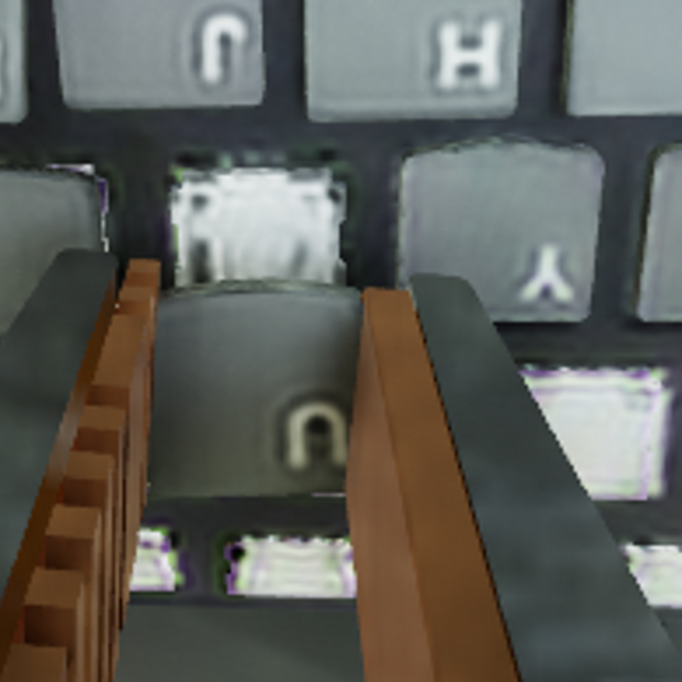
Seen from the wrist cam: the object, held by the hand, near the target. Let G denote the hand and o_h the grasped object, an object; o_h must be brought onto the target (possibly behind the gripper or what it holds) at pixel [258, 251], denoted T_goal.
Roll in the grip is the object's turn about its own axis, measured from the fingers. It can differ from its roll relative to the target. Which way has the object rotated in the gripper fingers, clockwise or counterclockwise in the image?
Counterclockwise

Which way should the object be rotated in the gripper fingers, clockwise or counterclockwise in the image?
Clockwise

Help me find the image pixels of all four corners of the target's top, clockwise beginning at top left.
x=168, y=175, x=345, y=172, x=345, y=324, x=178, y=324

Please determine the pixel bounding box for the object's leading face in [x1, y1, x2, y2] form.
[134, 274, 368, 483]

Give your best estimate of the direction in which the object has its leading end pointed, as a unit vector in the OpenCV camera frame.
[0.07, -0.28, 0.96]

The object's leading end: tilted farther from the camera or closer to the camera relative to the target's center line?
farther

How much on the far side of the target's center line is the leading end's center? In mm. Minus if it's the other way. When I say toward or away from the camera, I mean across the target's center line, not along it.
2.9

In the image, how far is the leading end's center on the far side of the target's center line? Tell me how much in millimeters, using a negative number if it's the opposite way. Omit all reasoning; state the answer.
2.9

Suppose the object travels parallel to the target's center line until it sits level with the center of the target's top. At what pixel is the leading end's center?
x=261, y=283

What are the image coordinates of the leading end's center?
x=254, y=382

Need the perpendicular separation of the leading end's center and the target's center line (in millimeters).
2.9 mm

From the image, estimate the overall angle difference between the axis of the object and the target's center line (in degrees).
6 deg
